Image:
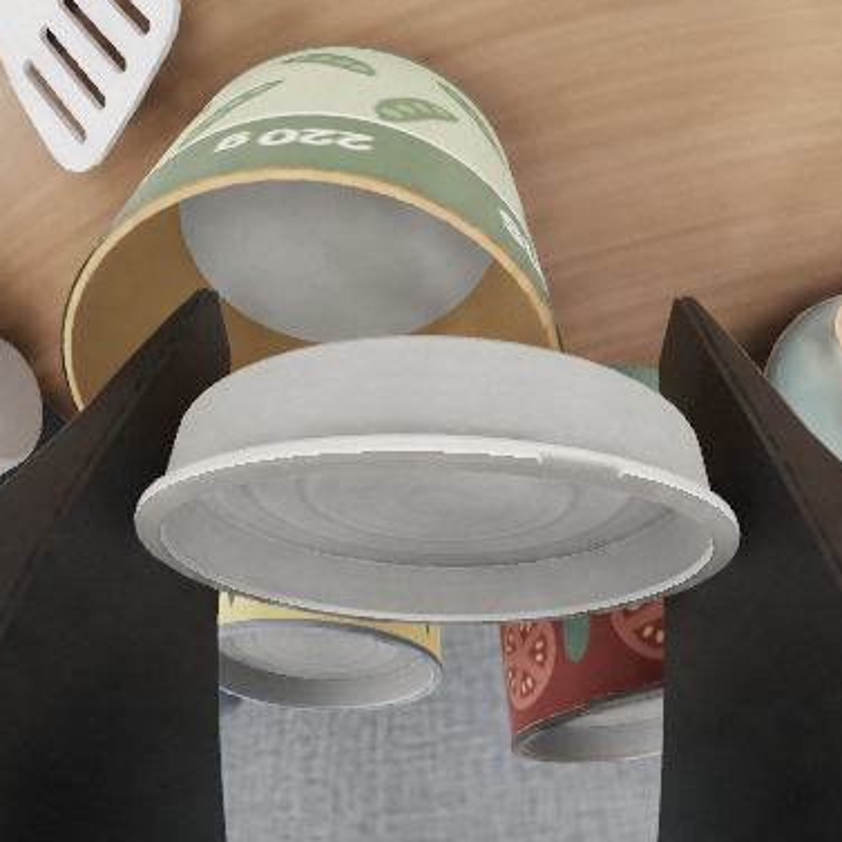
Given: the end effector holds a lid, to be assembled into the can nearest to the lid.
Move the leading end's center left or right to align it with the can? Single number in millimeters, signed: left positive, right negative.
16.2

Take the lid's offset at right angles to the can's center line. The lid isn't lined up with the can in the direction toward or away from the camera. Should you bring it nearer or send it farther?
Nearer

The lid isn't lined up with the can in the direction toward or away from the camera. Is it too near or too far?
Too far

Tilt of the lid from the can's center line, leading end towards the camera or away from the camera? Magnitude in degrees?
Towards, 15.0 degrees

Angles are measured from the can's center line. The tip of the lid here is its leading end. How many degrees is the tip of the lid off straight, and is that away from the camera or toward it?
15.0°, toward the camera

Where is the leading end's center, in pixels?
[437, 485]

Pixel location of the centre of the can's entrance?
[304, 410]

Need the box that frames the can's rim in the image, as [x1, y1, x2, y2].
[72, 179, 550, 542]

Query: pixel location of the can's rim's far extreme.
[313, 542]

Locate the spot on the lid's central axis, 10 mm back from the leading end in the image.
[435, 570]

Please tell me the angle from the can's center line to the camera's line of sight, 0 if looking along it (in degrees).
47.1 degrees

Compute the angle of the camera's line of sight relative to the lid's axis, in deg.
68.0 degrees

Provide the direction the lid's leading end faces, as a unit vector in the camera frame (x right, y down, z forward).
[0.00, -0.90, 0.43]

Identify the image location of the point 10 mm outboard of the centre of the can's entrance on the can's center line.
[294, 476]

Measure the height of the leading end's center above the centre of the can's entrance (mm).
9.4 mm

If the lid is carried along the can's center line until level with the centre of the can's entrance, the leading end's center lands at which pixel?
[435, 425]

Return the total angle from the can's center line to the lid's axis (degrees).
15.1 degrees
